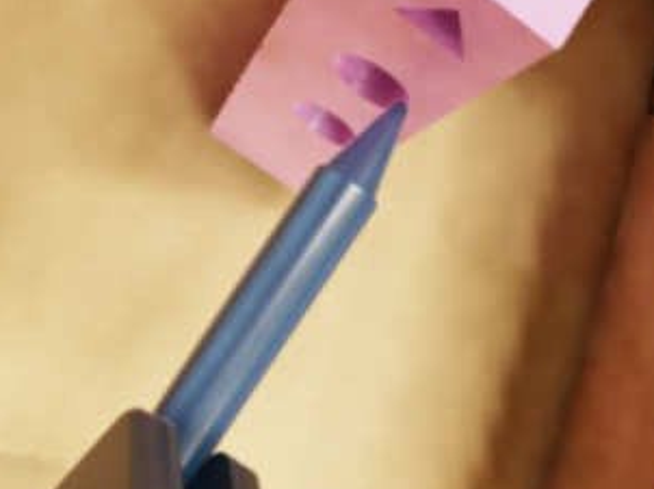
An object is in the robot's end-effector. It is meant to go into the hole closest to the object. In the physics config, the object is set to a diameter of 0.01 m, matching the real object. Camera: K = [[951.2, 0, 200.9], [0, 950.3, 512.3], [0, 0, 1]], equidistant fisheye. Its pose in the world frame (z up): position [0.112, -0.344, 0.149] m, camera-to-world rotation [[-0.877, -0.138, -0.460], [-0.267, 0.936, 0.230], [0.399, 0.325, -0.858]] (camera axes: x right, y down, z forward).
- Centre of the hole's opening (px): x=372, y=83
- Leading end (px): x=403, y=102
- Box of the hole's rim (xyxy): [334, 54, 411, 111]
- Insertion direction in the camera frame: [0.55, -0.84, -0.06]
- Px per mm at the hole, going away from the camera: 2.7
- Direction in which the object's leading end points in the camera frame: [0.55, -0.82, -0.17]
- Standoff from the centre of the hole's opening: 2.4 mm
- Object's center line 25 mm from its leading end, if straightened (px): x=305, y=247
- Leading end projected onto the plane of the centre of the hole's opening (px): x=412, y=89
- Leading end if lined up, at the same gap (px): x=363, y=96
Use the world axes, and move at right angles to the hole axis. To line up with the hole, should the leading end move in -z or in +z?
-z
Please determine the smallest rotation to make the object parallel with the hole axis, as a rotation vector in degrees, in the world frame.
[5, -2, -3]
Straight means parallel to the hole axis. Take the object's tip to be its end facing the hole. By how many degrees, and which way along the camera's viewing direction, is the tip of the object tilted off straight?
6° toward the camera
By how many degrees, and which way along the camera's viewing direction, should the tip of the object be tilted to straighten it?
6° away from the camera
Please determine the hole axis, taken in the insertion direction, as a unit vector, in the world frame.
[-0.34, -0.94, 0.00]
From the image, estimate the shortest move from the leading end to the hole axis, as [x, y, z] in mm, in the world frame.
[1.8, -0.6, -7.6]
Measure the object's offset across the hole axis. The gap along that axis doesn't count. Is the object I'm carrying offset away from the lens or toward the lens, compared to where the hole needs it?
It's offset toward the lens.
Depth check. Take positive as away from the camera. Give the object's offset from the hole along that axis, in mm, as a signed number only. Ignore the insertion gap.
-6.0
